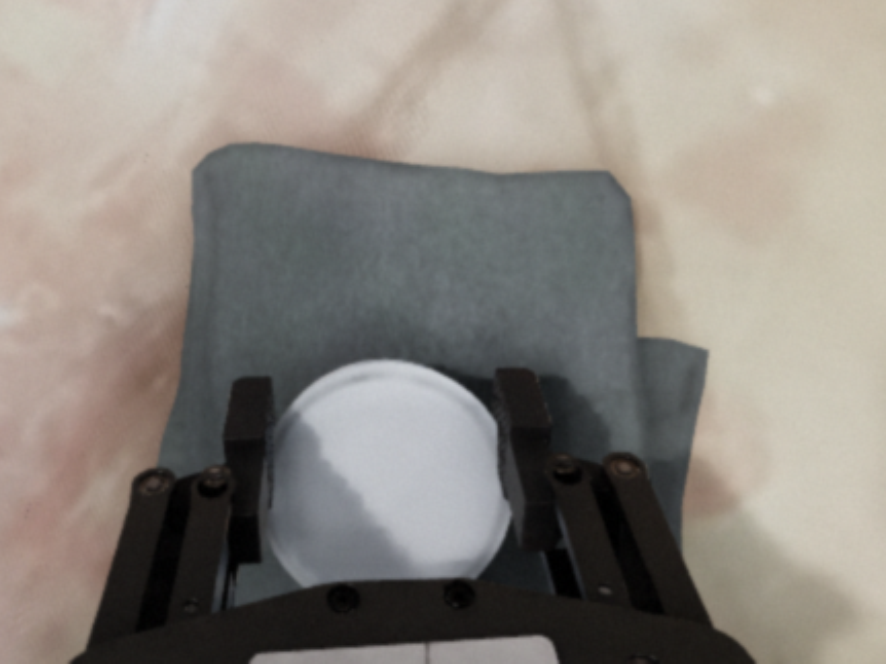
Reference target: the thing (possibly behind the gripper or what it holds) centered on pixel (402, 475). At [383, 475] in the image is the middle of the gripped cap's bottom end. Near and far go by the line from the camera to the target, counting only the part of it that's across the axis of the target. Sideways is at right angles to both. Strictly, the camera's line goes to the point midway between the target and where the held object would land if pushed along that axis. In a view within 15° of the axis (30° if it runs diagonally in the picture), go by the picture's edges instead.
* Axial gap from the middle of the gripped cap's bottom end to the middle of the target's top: 15.5 mm
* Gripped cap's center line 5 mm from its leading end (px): [385, 482]

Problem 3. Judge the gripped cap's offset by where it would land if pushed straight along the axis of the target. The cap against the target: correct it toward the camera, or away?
away

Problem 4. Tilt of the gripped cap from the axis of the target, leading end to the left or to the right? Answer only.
Left

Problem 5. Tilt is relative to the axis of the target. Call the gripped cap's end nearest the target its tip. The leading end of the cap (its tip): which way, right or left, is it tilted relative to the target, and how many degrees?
Left, 12°
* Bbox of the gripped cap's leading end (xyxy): [267, 359, 499, 588]

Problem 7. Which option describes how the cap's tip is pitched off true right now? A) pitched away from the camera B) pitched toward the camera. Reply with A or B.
A

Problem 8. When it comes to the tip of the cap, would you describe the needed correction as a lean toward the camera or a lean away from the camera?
Toward
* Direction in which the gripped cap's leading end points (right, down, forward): [-0.03, -0.05, 1.00]
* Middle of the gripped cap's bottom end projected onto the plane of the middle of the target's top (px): [398, 452]
